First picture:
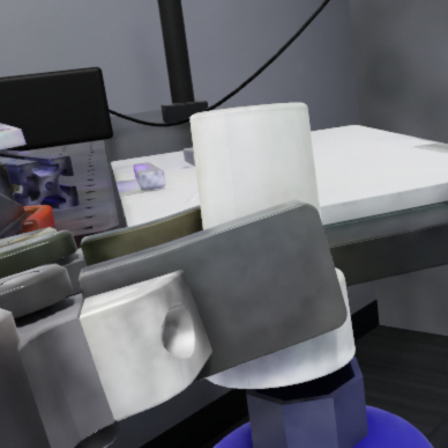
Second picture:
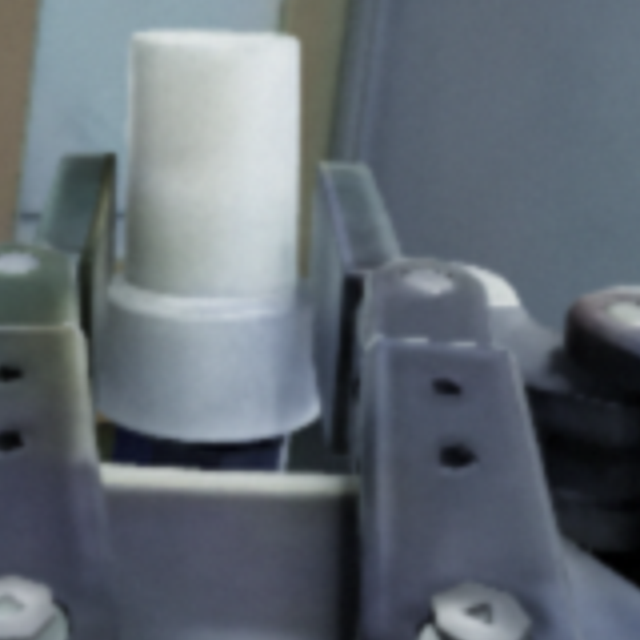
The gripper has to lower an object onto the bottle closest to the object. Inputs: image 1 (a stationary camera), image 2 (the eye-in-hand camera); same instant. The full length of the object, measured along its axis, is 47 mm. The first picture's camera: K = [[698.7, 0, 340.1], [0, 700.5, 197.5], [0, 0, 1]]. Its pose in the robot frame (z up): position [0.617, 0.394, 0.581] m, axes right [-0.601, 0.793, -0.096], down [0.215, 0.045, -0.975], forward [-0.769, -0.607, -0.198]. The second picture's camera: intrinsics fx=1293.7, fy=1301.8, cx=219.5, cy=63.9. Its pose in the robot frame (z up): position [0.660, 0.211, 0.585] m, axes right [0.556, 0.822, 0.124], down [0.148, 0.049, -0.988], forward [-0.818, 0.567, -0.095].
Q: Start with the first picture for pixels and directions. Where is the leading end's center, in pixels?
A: (279, 360)

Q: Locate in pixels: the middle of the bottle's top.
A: (303, 374)

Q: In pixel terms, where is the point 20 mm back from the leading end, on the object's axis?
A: (267, 255)

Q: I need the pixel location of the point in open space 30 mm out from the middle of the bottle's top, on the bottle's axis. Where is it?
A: (285, 221)

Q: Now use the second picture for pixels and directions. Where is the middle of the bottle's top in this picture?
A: (205, 420)

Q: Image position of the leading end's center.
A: (208, 403)

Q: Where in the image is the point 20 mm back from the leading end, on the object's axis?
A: (211, 248)

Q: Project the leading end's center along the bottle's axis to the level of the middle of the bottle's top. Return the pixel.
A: (204, 432)

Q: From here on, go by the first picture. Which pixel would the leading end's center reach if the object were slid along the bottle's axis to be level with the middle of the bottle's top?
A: (281, 379)

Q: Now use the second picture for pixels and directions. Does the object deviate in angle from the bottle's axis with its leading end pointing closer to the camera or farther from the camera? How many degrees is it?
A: 1° closer

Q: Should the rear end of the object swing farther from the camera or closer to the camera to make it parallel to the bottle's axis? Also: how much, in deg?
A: 1° closer

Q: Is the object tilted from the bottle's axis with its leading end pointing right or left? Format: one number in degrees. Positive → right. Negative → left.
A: 6

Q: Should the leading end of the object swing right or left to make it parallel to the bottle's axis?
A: Left

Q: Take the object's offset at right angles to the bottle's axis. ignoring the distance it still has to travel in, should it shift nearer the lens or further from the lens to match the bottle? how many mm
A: further from the lens, 4.2 mm

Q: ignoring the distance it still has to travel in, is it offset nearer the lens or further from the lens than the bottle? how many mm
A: nearer the lens, 4.2 mm

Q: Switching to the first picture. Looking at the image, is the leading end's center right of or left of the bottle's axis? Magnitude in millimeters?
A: 4.1 mm left

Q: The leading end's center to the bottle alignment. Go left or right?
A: Right

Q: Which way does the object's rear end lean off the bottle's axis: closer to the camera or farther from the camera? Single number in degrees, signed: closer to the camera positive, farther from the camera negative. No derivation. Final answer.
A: -6

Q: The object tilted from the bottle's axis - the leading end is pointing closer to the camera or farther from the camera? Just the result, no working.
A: Closer
